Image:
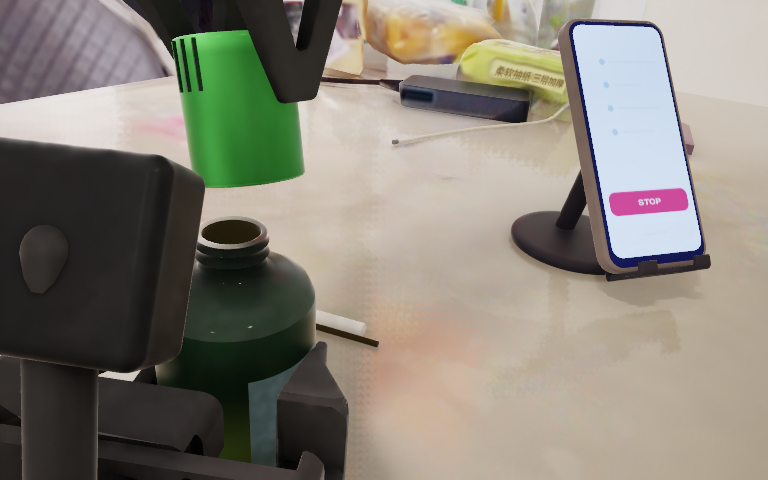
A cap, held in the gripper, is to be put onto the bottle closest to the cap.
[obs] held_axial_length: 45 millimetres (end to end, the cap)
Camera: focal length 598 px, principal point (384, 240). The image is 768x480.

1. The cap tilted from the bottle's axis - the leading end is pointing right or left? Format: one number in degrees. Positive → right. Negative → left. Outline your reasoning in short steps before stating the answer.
Leading end at (250, 178)
30 mm back along its center line: (238, 85)
If it were straight, that would be at (247, 87)
The difference has a component of 8.9 px left
At about 3.25 px/mm, that's 8.9 / 3.25 = 2.7 mm
Its back end leans asin(2.7 / 30) = 5° that way, so its leading end points right
Answer: 5
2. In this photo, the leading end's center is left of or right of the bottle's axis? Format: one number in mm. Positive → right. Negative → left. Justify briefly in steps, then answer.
Leading end at (250, 178), bottle at (231, 229)
Gap along the axis ≈ 21.1 mm
Pushed straight on, it lands at (252, 234)
Its miss has a component of 20.8 px right
Scale that way ≈ 2.92 px/mm
Offset = 20.8 / 2.92 = 7.1 mm
Answer: 7.1
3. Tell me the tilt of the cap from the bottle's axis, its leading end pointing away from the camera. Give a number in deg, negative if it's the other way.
-14
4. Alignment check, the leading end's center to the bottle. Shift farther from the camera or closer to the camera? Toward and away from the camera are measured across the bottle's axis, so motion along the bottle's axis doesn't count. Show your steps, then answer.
Leading end at (250, 178), bottle at (231, 229)
Gap along the axis ≈ 21.1 mm
Pushed straight on, it lands at (252, 234)
Its miss has a component of 5.3 px closer to the camera
Scale that way ≈ 1.27 px/mm
Offset = 5.3 / 1.27 = 4.2 mm
Answer: farther
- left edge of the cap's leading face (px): (193, 183)
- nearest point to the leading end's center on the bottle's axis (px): (228, 173)
